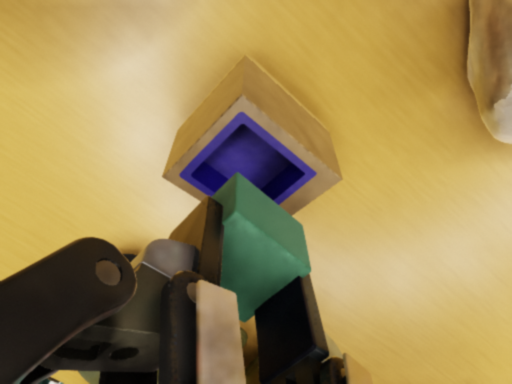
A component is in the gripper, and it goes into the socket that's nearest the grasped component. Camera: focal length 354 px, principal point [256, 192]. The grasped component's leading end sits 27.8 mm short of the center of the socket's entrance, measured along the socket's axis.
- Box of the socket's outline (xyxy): [188, 122, 307, 217]
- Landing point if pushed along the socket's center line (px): [244, 180]
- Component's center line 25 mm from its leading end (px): [243, 272]
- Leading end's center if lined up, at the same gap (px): [246, 220]

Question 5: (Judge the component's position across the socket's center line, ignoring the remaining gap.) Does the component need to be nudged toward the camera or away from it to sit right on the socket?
Toward it
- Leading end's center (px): [242, 226]

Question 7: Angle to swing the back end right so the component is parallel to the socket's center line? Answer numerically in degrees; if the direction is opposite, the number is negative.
-3

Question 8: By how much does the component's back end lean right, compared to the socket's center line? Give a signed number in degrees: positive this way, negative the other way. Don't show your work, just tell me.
3

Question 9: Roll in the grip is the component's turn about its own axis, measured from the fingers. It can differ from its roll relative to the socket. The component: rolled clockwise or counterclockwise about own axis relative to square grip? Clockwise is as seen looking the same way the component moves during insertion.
Clockwise

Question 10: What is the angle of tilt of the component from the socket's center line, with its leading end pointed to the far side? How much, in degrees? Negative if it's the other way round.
11

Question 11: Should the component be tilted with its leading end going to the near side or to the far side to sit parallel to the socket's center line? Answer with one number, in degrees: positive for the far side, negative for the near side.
-11
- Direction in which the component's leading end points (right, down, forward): [-0.05, -0.50, 0.86]

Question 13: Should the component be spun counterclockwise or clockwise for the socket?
Counterclockwise

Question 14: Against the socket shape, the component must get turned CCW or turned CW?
CCW
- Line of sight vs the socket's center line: 38 degrees
